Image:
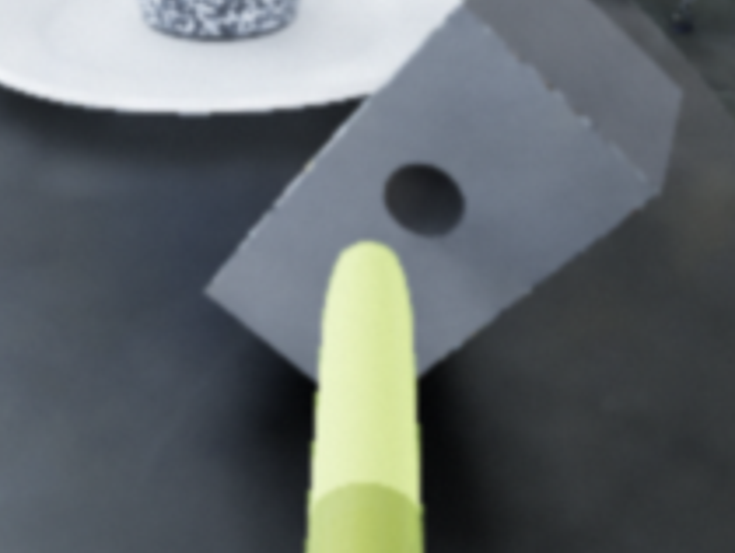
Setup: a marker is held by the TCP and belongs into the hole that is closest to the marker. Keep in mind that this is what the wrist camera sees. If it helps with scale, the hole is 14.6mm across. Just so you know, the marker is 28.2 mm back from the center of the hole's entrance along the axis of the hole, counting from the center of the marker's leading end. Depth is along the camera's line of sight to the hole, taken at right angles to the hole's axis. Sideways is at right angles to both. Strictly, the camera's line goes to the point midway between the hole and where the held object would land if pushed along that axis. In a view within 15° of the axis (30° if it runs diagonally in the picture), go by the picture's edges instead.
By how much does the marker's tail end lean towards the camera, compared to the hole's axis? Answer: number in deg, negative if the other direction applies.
9
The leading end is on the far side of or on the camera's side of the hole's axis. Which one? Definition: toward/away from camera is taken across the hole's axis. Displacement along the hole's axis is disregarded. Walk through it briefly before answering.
Leading end at (368, 264), hole at (423, 200)
Gap along the axis ≈ 28.2 mm
Pushed straight in, it lands at (423, 178)
Its miss has a component of 18.7 px towards the camera
Scale that way ≈ 4.81 px/mm
Offset = 18.7 / 4.81 = 3.9 mm
Final answer: Camera's side
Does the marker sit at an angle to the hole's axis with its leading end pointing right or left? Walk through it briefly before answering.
Leading end at (368, 264)
50 mm back along its center line: (364, 514)
If it were straight, that would be at (222, 500)
The difference has a component of 127.3 px right
At about 8.87 px/mm, that's 127.3 / 8.87 = 14.4 mm
Its tail end leans asin(14.4 / 50) = 17° that way, so its leading end points left
Final answer: Left
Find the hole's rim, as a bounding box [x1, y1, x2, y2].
[383, 163, 465, 236]
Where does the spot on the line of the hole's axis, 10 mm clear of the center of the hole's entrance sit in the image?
(406, 229)
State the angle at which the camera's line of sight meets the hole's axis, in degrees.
34°
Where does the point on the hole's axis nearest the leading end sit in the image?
(369, 288)
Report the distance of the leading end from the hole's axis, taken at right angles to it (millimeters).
4.4 mm
